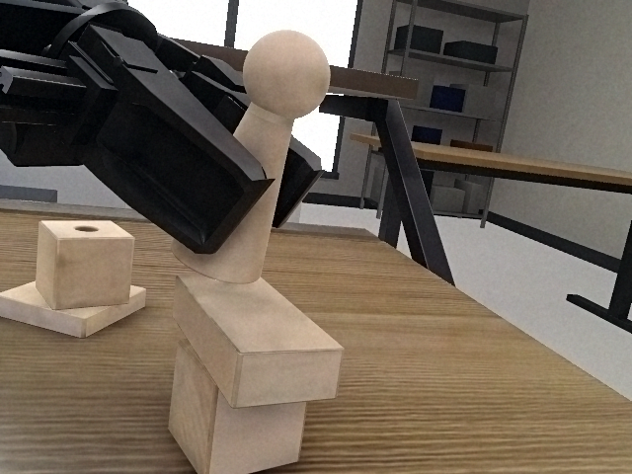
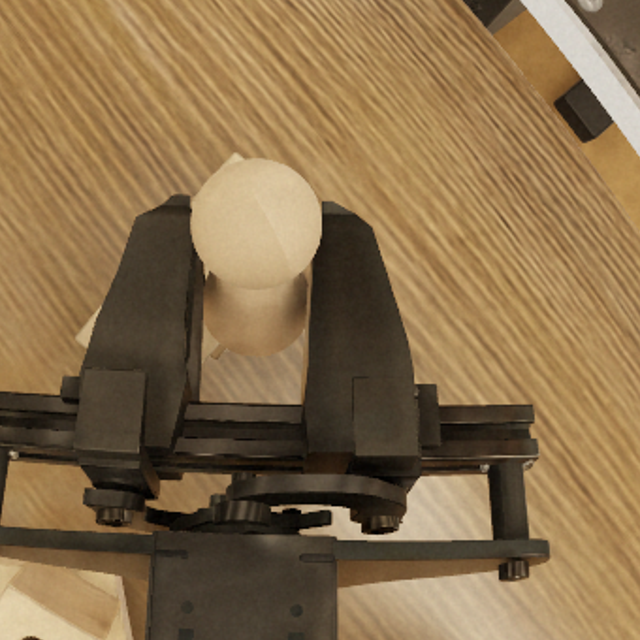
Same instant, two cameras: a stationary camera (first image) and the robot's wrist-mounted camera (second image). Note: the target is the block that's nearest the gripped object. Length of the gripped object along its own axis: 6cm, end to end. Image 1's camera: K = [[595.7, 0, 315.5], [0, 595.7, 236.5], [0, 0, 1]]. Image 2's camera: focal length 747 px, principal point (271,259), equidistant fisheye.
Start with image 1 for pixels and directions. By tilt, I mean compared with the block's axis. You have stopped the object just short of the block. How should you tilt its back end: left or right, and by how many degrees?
Left, 14°
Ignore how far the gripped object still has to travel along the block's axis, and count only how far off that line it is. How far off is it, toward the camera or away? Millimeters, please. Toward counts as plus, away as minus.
+10.5 mm
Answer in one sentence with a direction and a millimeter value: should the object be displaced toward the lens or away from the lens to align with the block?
It should be displaced 10.5 mm away from the lens.
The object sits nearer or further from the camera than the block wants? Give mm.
Nearer, 10.5 mm.
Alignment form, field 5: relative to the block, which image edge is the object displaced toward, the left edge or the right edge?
Left edge
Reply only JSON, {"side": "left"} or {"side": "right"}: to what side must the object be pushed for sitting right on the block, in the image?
{"side": "right"}
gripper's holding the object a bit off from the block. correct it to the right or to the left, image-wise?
to the right
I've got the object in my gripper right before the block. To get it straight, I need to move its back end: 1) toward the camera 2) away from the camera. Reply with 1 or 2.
2
